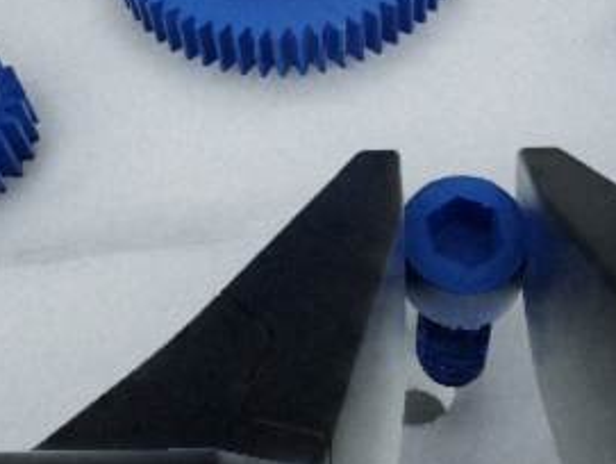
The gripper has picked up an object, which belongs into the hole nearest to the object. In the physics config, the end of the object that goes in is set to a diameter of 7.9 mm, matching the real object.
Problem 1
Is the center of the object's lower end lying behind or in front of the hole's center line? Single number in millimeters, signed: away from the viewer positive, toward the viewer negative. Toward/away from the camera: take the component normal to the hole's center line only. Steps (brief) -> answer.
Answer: Bottom at [451, 352], hole at [415, 385]
Gap along the axis ≈ 8.0 mm
Pushed straight in, it lands at [449, 378]
Its miss has a component of 9.3 px away from the viewer
Scale that way ≈ 8.47 px/mm
Offset = 9.3 / 8.47 = 1.1 mm
So: 1.1

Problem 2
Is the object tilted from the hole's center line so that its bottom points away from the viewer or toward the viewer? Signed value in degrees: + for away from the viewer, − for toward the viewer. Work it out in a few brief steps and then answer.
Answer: If it were straight, the object would be seen about 22° from end-on
It's seen about 23° from end-on
Its rear end leans 23 - 22 = 1° away from the viewer, so its bottom points toward the viewer
So: -1
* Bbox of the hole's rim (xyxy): [377, 347, 453, 425]
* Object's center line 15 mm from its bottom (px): [457, 292]
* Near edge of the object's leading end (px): [450, 387]
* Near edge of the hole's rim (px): [413, 424]
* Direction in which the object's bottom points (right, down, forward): [0.03, 0.66, 0.75]
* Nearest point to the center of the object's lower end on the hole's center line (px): [415, 359]
